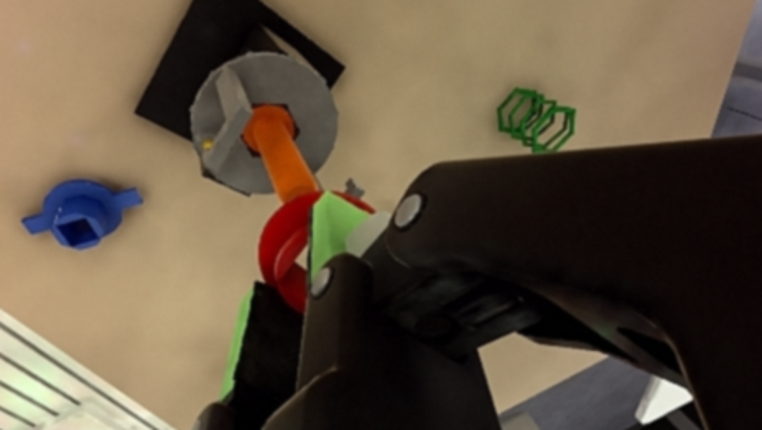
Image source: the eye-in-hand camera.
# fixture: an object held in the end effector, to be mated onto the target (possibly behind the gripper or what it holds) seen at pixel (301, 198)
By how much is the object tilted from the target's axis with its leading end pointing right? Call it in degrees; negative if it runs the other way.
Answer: 19.1
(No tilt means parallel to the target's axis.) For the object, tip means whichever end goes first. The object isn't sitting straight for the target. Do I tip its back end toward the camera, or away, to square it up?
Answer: Away
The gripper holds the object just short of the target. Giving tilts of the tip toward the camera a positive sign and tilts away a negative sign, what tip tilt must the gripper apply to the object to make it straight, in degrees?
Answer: +27.8°
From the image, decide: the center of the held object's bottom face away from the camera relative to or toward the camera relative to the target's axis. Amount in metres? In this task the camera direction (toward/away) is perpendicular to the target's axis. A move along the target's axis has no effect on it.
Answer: 0.005 m away
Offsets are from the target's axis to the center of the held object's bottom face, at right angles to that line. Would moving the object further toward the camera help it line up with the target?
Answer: Yes
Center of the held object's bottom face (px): (328,257)
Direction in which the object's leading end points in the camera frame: [0.15, -0.30, 0.94]
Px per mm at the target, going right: 3.0
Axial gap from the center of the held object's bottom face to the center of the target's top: 0.027 m
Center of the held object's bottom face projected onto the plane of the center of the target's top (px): (305,208)
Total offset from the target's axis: 0.005 m
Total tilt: 33.3 degrees
